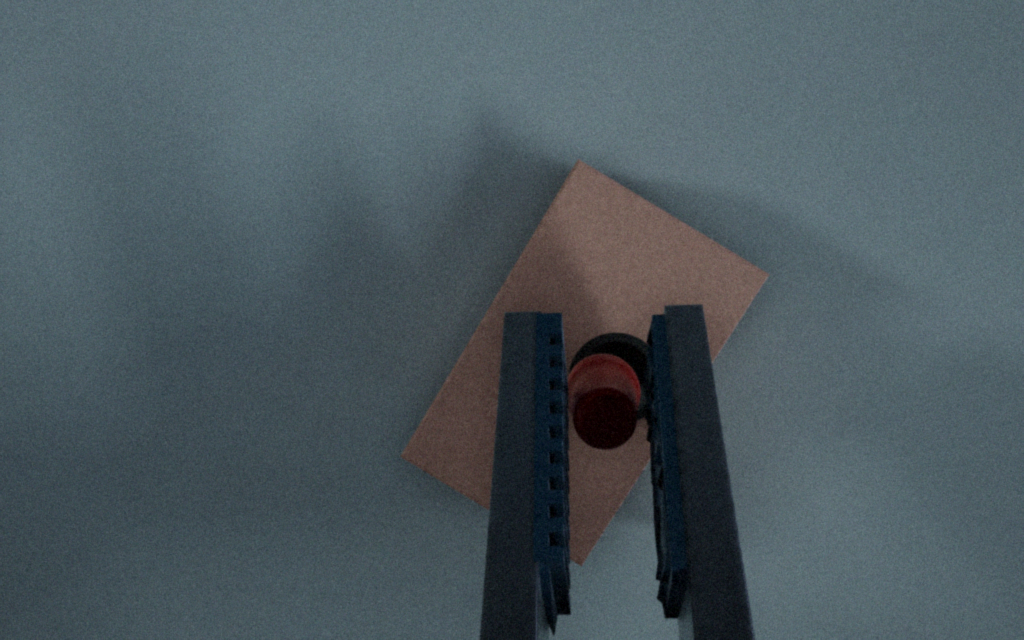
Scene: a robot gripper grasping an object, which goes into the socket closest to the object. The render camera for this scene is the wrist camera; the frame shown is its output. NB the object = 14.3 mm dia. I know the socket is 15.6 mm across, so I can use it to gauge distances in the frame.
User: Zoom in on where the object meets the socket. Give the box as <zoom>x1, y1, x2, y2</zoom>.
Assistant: <zoom>500, 280, 710, 490</zoom>
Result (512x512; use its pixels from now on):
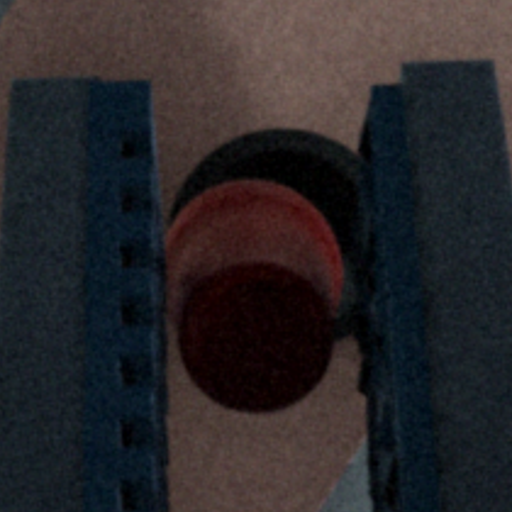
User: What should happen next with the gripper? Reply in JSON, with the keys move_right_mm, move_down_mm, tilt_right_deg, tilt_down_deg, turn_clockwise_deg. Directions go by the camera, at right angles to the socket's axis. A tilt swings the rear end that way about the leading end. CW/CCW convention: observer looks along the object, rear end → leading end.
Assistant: {"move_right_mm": 2.9, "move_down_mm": -0.6, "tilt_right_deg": 1, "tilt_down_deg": 2, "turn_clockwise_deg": 0}
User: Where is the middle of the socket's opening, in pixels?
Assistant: (282, 242)
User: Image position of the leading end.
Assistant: (250, 267)
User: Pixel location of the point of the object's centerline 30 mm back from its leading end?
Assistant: (255, 333)
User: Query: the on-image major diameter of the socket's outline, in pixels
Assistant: 188 px
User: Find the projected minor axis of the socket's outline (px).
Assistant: 183 px
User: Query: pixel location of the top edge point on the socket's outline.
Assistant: (283, 149)
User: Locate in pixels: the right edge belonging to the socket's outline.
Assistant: (376, 243)
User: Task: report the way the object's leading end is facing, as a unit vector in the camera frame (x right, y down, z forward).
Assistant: [0.09, -0.07, 0.99]
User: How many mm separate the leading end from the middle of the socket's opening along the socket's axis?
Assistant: Hard to tell when looking along the axis: roughly 4 to 23 mm. A look from the side would settle it.
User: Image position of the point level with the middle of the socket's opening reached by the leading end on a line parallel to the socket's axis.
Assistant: (247, 249)
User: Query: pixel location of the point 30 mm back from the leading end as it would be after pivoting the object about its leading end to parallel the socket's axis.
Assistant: (264, 353)
